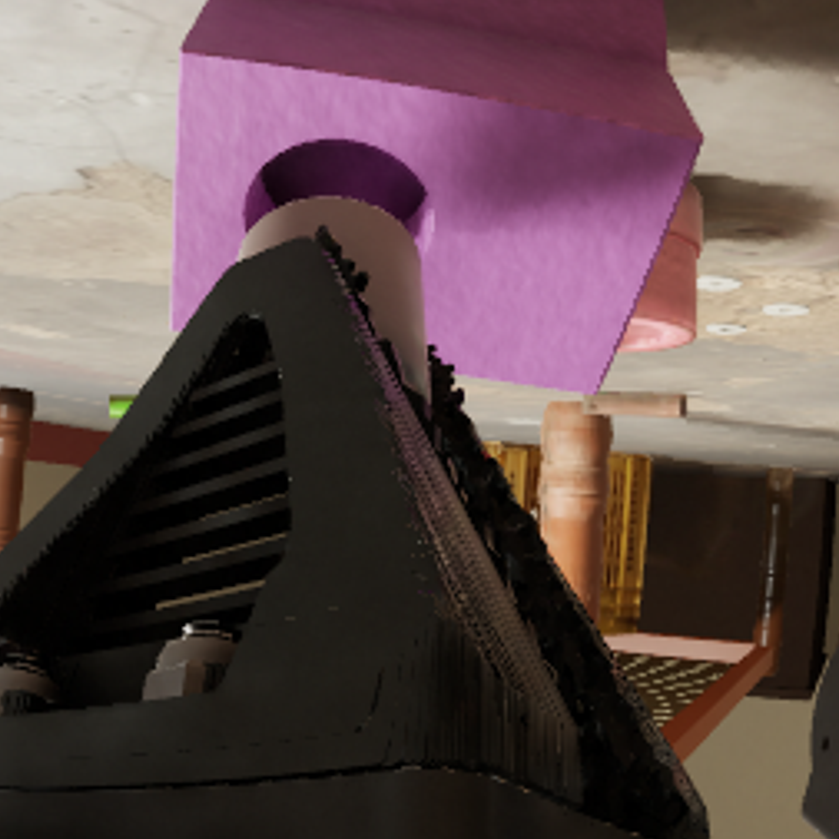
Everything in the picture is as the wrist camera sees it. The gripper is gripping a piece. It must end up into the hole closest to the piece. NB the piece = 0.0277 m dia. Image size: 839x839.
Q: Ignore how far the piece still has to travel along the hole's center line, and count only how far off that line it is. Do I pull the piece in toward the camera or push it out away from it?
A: Push it out away from the camera, 3.0 mm.
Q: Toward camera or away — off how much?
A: 3.0 mm toward the camera.
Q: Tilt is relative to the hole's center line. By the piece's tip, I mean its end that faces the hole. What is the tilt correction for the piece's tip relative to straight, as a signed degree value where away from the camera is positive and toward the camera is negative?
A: +6°
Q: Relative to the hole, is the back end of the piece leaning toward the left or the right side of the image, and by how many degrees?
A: Toward the right side, 4 degrees
